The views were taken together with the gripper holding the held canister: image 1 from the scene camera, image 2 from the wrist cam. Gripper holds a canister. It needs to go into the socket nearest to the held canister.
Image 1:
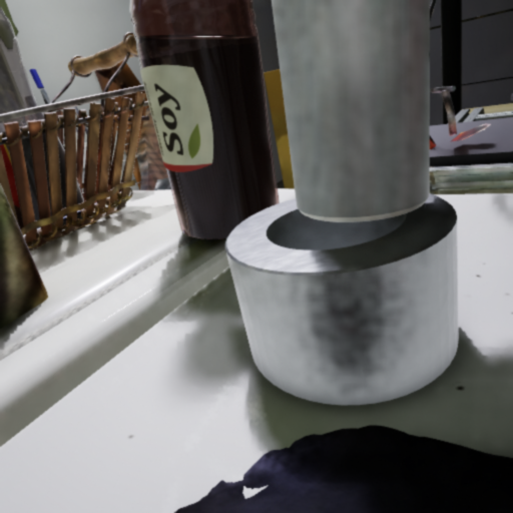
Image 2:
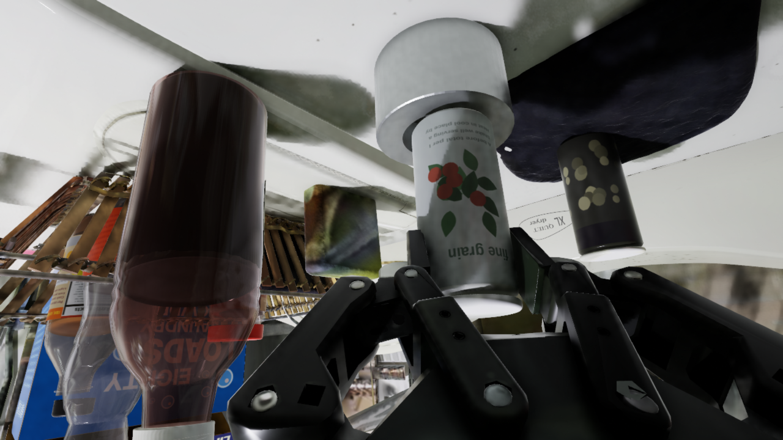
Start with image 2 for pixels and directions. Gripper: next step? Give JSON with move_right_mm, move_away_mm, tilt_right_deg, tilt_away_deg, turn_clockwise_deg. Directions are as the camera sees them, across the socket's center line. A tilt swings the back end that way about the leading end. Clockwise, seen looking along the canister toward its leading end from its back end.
{"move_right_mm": -4.1, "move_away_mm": 8.9, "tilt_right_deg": 1, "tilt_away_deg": 3, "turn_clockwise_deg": 0}
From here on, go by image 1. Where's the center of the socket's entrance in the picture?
[333, 221]
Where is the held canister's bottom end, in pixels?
[361, 204]
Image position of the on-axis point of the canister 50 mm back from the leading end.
[349, 35]
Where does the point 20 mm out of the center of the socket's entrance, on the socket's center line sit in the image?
[325, 161]
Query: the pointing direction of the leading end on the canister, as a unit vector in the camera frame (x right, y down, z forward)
[0.16, 0.92, 0.36]
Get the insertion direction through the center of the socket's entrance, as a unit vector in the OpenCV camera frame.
[0.20, 0.90, 0.39]
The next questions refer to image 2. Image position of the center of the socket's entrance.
[443, 136]
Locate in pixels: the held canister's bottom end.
[451, 132]
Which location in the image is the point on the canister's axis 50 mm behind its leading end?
[459, 221]
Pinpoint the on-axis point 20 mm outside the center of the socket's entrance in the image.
[447, 169]
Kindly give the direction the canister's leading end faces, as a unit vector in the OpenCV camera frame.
[-0.02, -0.92, 0.38]
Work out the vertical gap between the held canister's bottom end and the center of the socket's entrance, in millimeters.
3.6 mm
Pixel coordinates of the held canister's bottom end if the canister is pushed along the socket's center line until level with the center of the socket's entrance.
[450, 126]
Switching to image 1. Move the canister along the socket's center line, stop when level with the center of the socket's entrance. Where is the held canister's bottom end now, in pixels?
[362, 215]
